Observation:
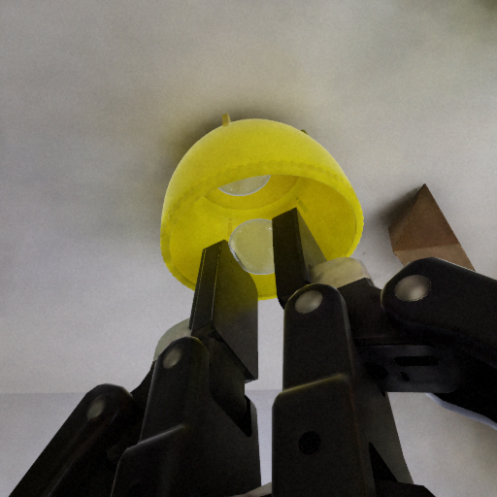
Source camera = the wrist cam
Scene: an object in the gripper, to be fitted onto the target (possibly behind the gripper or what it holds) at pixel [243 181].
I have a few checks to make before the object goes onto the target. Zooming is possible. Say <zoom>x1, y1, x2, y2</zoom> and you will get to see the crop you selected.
<zoom>170, 140, 350, 320</zoom>
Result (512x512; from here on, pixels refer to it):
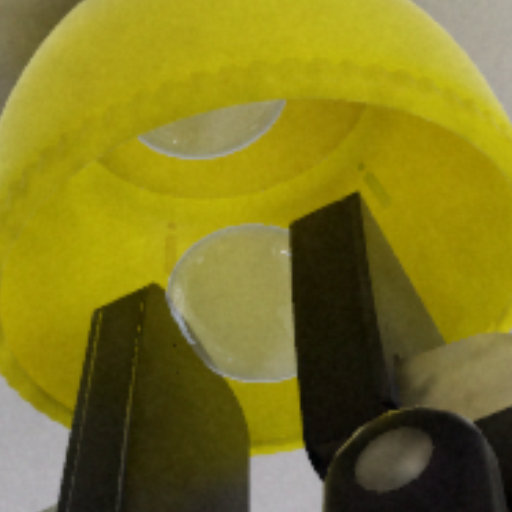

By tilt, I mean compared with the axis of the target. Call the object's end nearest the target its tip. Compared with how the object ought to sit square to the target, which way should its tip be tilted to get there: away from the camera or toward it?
Toward it

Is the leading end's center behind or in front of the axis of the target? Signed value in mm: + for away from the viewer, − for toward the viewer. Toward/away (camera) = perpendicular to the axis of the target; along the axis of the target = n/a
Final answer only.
+8.4

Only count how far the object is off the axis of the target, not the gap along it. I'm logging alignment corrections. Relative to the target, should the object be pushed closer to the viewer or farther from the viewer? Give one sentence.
It should be pushed closer to the viewer.

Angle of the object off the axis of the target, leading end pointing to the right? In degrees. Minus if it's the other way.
+3

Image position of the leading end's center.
(254, 290)

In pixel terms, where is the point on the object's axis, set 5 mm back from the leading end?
(258, 320)

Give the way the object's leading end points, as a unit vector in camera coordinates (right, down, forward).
[-0.05, -0.63, 0.78]

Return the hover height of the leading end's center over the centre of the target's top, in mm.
19.0

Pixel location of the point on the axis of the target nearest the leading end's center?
(230, 241)

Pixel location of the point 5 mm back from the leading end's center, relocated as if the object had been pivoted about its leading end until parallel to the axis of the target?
(262, 327)

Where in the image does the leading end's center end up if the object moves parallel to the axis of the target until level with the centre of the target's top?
(230, 167)
